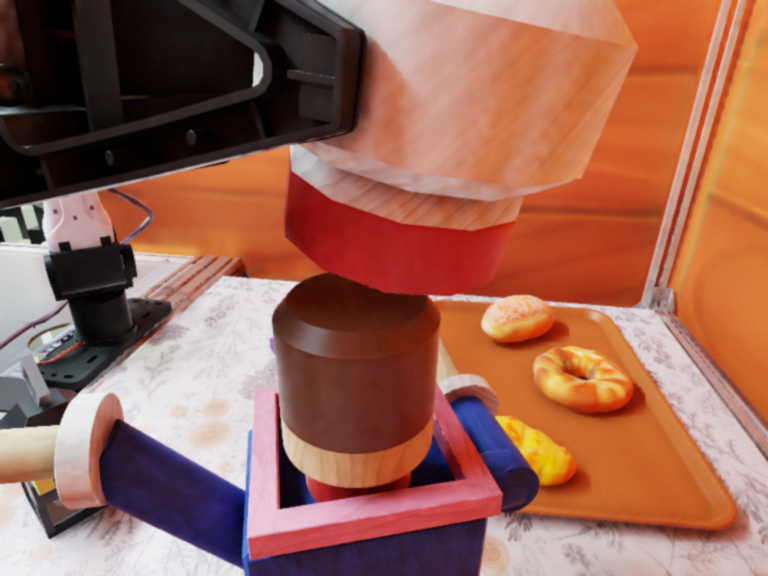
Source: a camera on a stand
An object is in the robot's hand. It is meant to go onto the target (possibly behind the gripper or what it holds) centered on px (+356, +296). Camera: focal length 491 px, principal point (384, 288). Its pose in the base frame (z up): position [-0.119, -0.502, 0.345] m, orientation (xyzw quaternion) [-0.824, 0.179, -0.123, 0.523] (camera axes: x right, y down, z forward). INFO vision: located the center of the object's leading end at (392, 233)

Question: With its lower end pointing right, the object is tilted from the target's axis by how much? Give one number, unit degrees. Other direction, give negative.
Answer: -11
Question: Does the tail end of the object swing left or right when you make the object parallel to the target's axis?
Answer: Left
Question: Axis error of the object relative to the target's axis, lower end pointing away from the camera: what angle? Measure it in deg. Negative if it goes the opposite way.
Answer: 8
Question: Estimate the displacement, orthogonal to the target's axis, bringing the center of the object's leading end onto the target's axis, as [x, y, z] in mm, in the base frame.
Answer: [-9.6, 1.7, 0.0]
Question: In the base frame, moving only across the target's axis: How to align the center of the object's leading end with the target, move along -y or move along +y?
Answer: +y
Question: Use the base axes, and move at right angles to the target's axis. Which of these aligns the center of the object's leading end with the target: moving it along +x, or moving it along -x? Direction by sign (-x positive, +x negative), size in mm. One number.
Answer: 9.6
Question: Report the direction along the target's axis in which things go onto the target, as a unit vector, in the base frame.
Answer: [0.00, 0.00, -1.00]
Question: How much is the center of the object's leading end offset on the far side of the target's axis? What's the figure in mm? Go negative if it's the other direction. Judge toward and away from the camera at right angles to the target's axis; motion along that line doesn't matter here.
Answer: 2.4
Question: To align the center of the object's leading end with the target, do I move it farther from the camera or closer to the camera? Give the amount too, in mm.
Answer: 2.4 mm closer
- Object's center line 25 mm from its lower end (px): (415, 139)
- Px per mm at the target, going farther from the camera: 1.6
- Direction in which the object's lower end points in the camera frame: [-0.20, 0.82, 0.53]
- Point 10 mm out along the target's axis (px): (356, 262)
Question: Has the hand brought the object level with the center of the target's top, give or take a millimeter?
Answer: No
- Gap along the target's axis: 17.3 mm
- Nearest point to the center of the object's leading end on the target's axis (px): (356, 236)
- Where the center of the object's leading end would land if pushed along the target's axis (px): (391, 293)
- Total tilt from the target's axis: 13°
